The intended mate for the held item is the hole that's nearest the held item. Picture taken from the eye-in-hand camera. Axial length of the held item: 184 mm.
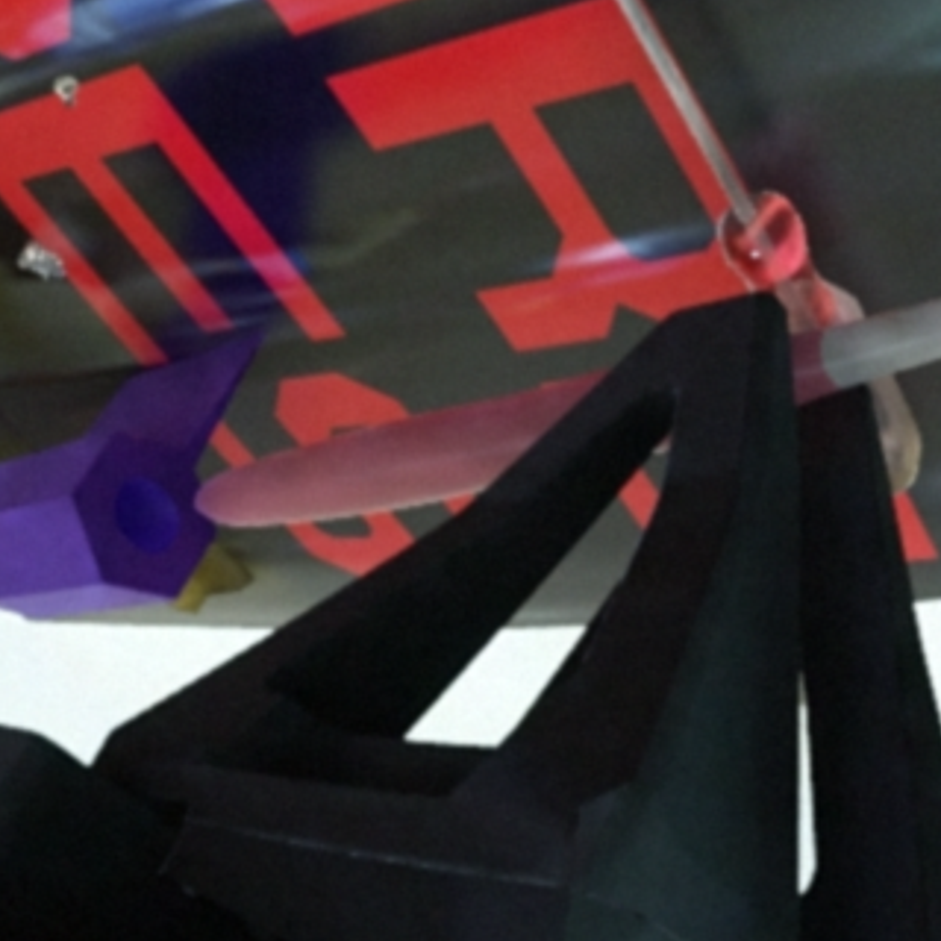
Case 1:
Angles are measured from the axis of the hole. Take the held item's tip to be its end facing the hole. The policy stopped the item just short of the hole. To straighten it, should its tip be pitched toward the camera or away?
Its tip should be pitched toward the camera.
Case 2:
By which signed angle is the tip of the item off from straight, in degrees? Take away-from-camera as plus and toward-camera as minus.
+2°
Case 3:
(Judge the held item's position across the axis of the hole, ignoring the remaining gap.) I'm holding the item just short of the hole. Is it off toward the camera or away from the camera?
It's off away from the camera.
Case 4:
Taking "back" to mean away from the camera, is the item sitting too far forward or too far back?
too far back
